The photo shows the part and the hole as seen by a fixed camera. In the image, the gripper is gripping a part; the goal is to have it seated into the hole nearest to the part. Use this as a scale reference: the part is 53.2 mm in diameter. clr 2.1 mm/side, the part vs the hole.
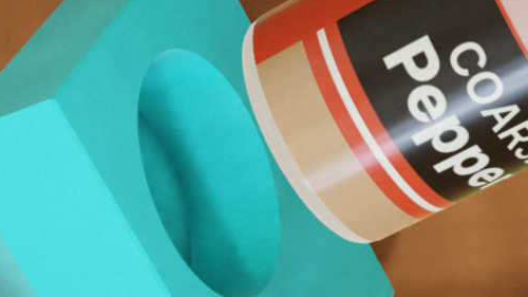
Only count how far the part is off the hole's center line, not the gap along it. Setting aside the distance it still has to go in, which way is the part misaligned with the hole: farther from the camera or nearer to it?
Nearer
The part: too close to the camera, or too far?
Too close
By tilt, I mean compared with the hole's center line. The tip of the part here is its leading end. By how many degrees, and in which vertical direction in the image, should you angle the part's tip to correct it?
9° up
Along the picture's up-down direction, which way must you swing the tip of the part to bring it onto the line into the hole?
Upward
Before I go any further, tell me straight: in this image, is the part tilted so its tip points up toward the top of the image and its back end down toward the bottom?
No
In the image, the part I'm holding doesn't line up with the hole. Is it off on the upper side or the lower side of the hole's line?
upper
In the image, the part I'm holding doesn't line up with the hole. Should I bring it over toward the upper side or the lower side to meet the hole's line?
lower
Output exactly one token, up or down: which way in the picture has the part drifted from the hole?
up
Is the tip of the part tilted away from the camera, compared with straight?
No
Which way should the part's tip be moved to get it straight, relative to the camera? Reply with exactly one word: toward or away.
away
